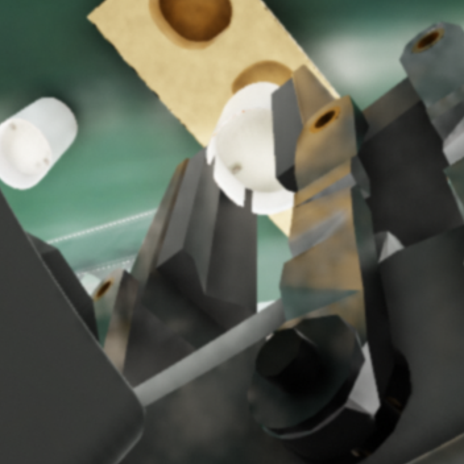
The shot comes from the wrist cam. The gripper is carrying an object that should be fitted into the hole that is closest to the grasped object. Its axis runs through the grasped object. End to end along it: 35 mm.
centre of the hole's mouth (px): (270, 101)
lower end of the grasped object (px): (266, 126)
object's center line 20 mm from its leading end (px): (265, 145)
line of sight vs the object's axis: 16°
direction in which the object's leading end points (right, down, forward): [-0.03, -0.32, 0.95]
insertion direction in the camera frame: [-0.07, -0.34, 0.94]
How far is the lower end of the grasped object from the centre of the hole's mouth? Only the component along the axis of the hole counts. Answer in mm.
Hard to tell from nearly end-on: roughly 19 to 40 mm. A look from the side would help.
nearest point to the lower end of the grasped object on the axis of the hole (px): (273, 124)
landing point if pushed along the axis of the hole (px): (264, 102)
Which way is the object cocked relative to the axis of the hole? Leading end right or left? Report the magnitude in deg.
3° right
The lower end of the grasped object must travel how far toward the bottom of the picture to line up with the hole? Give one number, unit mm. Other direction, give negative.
-0.5
